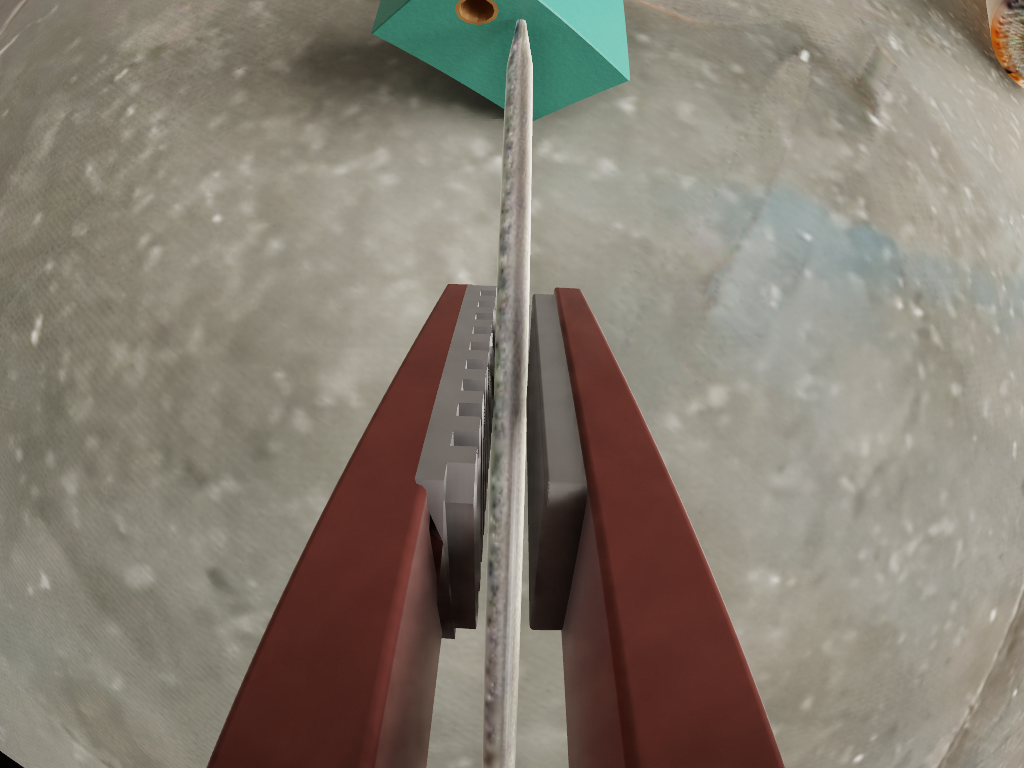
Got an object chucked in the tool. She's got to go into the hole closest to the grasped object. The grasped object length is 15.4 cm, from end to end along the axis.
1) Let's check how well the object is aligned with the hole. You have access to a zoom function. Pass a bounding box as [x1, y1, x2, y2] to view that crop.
[410, 0, 640, 230]
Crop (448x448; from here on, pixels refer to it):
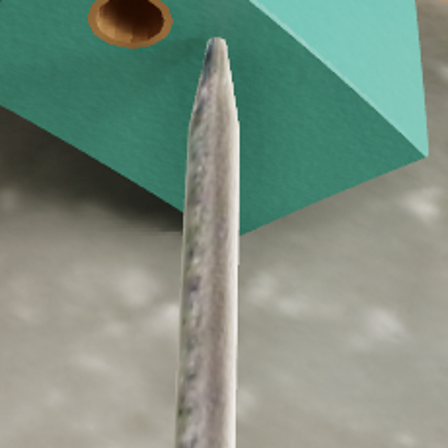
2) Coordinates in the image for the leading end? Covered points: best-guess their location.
[216, 43]
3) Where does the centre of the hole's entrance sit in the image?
[129, 20]
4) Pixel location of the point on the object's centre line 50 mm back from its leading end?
[205, 432]
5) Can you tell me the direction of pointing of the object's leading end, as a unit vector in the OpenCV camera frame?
[0.03, -0.99, 0.14]
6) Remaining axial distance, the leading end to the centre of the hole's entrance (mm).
1 mm
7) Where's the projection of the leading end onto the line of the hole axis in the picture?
[128, 28]
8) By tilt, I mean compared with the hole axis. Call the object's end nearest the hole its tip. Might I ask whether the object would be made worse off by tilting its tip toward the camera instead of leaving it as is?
No
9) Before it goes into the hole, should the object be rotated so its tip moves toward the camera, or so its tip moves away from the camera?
It should be rotated so its tip moves toward the camera.
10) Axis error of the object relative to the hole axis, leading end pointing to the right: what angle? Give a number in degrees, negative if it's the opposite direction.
-1
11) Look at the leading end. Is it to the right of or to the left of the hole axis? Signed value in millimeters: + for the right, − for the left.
10
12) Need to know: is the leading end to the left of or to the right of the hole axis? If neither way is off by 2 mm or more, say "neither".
right
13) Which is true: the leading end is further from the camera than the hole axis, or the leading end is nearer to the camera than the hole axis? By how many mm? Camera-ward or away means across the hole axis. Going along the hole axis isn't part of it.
further, 1 mm
